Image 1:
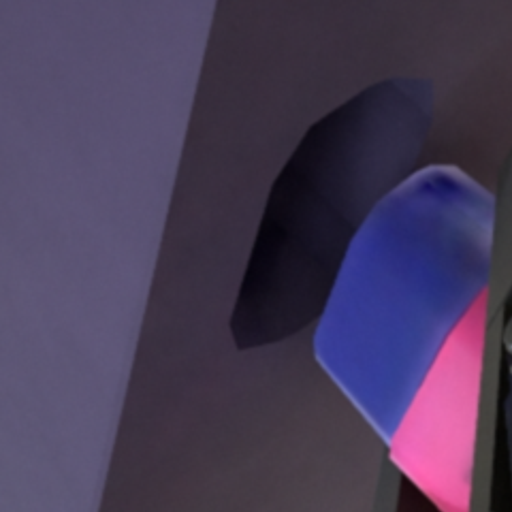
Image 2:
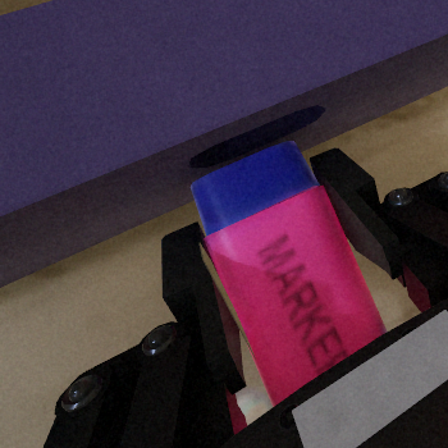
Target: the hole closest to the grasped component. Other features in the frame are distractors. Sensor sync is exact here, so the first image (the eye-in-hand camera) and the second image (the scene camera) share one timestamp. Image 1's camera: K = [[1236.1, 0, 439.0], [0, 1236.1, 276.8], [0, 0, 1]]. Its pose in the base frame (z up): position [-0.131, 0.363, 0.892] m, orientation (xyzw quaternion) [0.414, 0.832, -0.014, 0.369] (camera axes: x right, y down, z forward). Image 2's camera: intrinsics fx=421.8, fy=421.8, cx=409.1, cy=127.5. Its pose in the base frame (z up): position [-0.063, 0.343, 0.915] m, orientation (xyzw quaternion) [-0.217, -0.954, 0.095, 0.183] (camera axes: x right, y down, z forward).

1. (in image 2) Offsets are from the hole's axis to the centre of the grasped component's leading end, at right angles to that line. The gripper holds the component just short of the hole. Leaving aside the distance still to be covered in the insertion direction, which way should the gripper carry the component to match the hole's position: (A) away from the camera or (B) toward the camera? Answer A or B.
B
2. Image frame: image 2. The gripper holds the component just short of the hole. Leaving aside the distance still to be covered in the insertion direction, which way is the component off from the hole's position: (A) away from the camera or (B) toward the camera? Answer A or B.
A
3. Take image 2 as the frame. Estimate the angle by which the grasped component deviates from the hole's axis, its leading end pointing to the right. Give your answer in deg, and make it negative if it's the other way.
0
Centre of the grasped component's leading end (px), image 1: (382, 265)
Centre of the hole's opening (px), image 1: (331, 221)
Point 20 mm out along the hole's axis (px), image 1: (503, 391)
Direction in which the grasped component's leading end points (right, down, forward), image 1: [-0.68, -0.66, 0.32]
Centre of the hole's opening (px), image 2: (260, 137)
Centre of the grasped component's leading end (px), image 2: (244, 163)
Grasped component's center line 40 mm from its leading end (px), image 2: (323, 336)
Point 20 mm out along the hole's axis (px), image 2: (301, 224)
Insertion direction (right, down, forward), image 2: [-0.45, -0.89, 0.10]
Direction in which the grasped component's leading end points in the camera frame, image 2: [-0.45, -0.89, 0.10]
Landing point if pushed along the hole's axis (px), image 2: (239, 152)
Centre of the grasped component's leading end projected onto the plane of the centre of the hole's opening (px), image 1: (361, 244)
